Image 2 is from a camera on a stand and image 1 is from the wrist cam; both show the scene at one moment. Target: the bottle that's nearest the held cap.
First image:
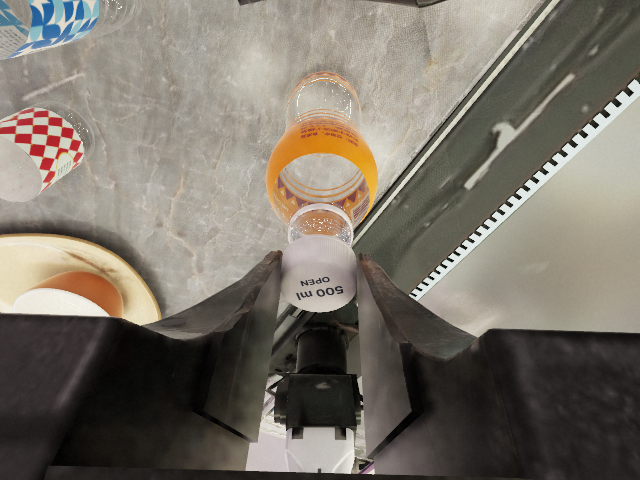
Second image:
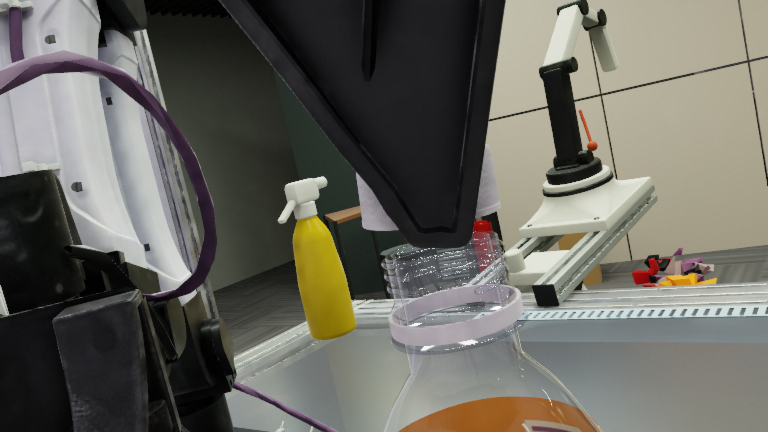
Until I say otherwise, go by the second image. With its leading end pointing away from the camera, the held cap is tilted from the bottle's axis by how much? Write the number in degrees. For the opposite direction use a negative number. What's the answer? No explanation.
1

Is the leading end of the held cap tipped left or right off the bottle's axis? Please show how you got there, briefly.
Leading end at [431, 216]
10 mm back along its center line: [424, 171]
If it were straight, that would be at [421, 171]
The difference has a component of 3.3 px right
At about 4.63 px/mm, that's 3.3 / 4.63 = 0.7 mm
Its rear end leans asin(0.7 / 10) = 4° that way, so its leading end points left
=> Left

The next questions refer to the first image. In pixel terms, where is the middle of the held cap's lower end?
[319, 263]

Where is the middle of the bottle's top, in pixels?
[319, 253]

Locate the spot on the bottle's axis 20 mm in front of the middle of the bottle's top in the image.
[318, 286]

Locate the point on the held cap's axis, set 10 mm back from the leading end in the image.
[318, 281]

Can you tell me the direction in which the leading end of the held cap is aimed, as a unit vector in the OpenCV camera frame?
[0.02, -0.64, 0.77]

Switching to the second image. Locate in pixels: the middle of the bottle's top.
[438, 245]

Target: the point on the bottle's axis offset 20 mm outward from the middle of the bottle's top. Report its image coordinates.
[418, 156]

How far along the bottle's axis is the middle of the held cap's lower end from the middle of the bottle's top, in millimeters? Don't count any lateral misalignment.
6.6 mm

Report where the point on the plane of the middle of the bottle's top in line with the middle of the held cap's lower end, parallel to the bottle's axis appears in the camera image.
[437, 245]

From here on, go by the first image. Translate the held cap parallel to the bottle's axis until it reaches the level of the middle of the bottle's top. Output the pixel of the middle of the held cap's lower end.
[319, 253]
